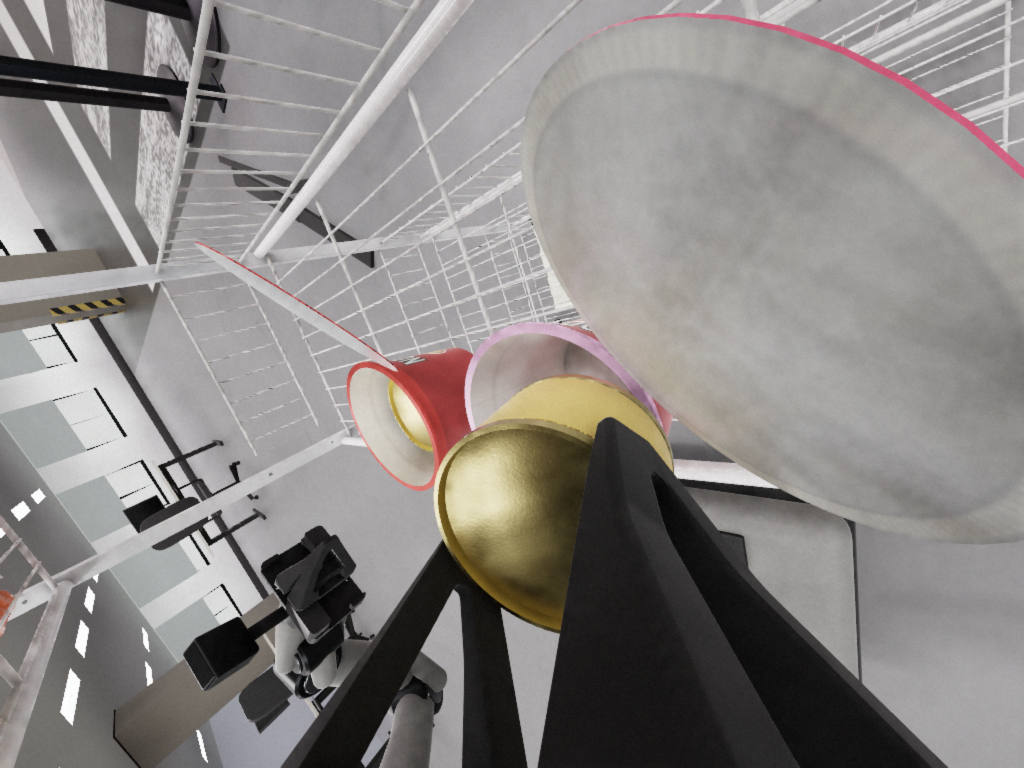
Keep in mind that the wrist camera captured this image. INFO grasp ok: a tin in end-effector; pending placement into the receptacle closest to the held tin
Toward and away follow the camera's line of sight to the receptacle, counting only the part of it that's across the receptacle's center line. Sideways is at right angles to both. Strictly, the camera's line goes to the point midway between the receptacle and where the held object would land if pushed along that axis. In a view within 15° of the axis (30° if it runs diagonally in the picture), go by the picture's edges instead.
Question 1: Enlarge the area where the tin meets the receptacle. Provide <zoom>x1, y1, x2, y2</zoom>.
<zoom>310, 130, 920, 740</zoom>
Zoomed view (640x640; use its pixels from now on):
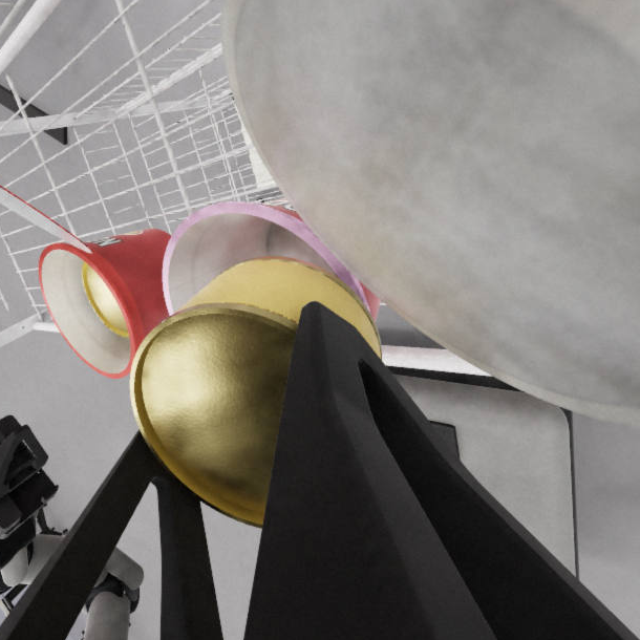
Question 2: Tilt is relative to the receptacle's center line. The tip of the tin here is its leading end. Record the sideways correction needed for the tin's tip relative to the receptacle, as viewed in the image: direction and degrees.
Right, 7°
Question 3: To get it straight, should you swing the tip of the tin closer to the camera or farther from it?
closer
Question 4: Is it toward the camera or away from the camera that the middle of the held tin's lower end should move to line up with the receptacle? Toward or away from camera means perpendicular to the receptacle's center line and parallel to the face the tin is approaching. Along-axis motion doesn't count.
away
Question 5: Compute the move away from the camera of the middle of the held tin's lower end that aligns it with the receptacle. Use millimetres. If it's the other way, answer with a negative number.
+15.4
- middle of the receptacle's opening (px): [249, 319]
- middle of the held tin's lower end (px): [279, 345]
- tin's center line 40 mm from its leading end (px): [237, 427]
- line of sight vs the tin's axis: 33°
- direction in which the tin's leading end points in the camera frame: [0.40, -0.31, 0.86]
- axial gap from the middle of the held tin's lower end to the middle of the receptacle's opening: 13.8 mm
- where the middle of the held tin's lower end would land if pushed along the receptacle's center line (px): [297, 325]
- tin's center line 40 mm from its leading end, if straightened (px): [205, 429]
